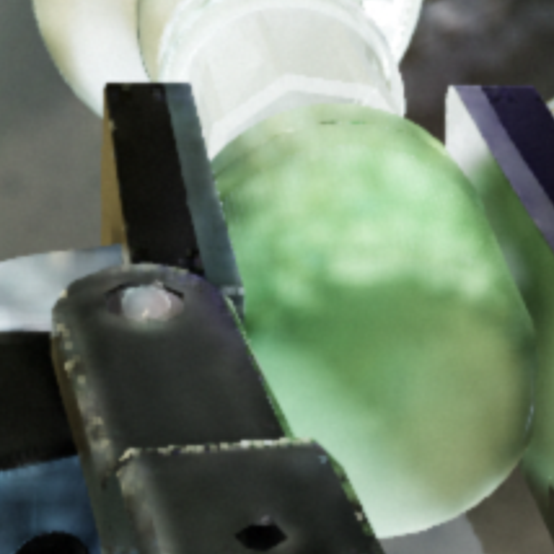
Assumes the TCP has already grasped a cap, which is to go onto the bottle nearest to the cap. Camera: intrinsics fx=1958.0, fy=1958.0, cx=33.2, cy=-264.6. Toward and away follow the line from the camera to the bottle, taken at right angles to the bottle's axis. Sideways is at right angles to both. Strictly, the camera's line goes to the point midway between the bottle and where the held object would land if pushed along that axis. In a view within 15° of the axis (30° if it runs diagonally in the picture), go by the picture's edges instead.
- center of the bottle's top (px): [311, 181]
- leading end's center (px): [327, 234]
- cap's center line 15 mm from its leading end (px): [359, 340]
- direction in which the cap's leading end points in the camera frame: [-0.02, -0.30, 0.95]
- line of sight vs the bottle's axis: 24°
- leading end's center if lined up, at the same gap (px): [331, 232]
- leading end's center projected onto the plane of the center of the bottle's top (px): [307, 183]
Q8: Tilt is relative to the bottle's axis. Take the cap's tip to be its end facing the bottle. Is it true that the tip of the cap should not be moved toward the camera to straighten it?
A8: Yes
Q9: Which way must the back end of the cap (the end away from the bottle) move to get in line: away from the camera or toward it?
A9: Toward it
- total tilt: 8°
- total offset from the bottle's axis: 0.04 cm
